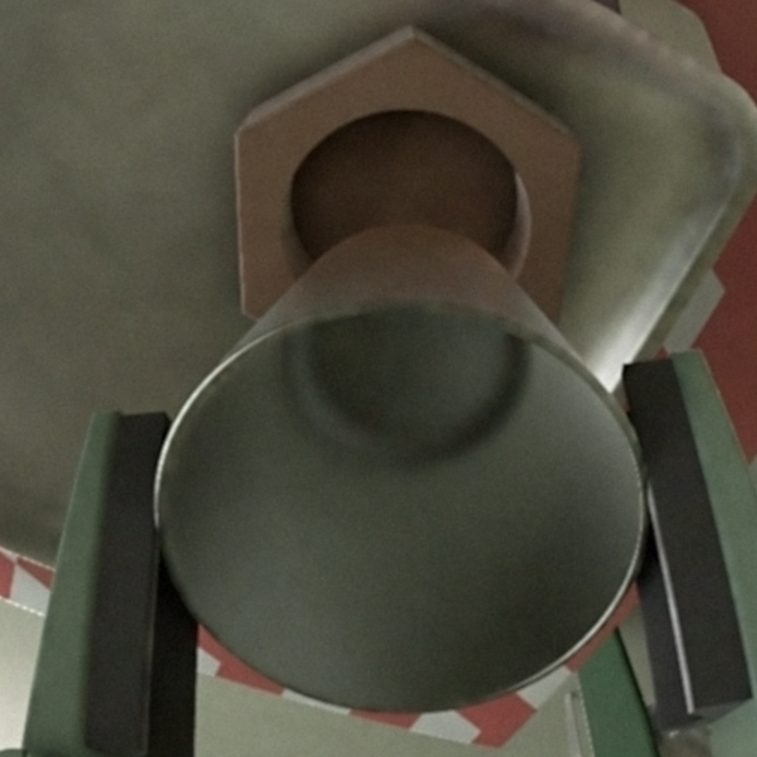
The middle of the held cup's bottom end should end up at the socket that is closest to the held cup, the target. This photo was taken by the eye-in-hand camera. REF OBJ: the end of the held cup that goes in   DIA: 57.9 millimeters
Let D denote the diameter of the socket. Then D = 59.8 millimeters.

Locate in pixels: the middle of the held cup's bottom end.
[406, 345]

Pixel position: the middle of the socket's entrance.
[405, 232]

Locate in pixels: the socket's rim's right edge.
[530, 228]

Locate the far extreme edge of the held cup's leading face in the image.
[410, 455]

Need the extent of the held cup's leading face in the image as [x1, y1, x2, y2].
[283, 223, 530, 455]

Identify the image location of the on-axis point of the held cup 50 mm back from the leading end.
[404, 455]

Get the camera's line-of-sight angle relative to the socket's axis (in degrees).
21 degrees

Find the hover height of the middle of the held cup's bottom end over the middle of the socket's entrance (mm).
25 mm

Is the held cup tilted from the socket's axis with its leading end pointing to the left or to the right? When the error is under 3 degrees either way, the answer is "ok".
ok

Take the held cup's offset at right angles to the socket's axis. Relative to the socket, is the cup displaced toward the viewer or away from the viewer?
Away from the viewer

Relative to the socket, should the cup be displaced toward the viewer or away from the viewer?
Toward the viewer

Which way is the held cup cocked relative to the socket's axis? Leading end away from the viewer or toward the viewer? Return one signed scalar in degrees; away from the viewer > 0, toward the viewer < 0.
9

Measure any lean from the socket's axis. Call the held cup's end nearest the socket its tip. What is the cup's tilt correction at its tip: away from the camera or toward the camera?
The tip needs 9° toward the camera.

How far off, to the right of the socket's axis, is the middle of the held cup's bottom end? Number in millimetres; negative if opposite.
-1

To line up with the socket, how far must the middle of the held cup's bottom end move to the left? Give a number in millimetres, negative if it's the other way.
-1

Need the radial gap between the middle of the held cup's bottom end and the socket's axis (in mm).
17 mm

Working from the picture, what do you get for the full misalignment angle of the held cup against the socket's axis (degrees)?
9 degrees
